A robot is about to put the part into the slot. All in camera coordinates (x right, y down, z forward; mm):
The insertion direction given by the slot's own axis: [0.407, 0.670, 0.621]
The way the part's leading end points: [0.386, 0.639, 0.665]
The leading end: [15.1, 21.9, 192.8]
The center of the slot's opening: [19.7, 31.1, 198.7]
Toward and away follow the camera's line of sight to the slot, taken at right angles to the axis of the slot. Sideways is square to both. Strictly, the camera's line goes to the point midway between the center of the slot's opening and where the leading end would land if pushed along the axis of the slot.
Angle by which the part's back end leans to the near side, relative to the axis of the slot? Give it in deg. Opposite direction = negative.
+3.3
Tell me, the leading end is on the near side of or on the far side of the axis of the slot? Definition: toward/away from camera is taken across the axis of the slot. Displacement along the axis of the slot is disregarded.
far side
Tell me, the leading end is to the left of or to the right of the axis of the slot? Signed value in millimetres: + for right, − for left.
+0.9
